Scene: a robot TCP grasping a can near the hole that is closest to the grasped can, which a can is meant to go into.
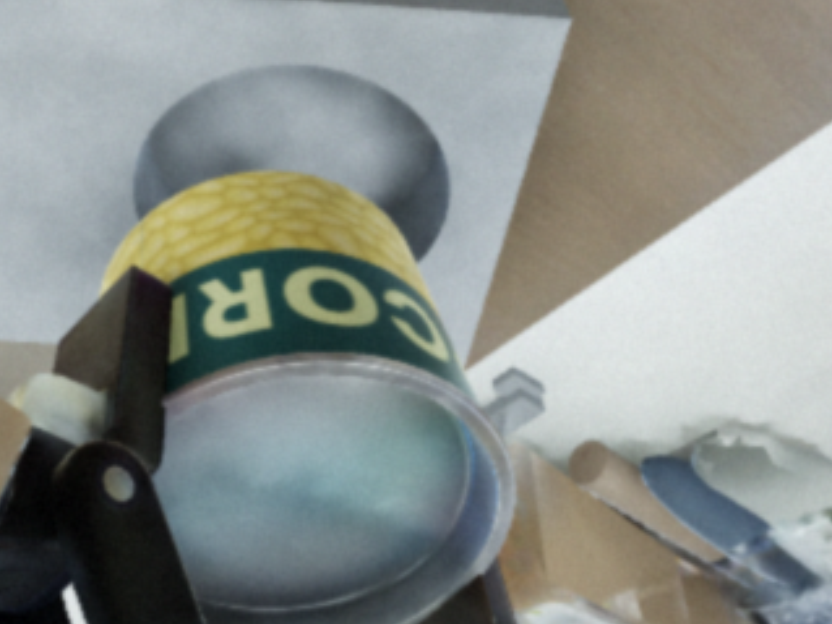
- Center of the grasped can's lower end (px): (260, 311)
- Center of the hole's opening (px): (290, 201)
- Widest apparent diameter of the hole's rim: 317 px
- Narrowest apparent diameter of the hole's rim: 245 px
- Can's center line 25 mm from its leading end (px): (275, 394)
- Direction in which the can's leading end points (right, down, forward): [-0.11, -0.52, 0.85]
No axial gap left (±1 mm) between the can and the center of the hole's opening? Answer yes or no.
No
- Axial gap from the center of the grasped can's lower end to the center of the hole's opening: 25.3 mm
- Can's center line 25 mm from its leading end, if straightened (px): (255, 412)
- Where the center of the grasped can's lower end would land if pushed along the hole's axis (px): (264, 228)
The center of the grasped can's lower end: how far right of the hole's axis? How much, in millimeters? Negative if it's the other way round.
-5.3
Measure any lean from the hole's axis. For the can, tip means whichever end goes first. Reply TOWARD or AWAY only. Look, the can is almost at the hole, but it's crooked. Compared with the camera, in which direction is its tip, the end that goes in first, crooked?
AWAY
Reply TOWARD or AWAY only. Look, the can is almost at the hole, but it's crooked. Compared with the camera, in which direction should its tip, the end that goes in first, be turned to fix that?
TOWARD
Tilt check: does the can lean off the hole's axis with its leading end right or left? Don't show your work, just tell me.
Left
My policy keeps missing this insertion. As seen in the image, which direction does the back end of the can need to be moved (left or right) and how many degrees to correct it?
Left, 8 degrees
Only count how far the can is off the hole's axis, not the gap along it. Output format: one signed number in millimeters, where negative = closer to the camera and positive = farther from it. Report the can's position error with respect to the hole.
7.8
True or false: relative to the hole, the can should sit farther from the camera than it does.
False
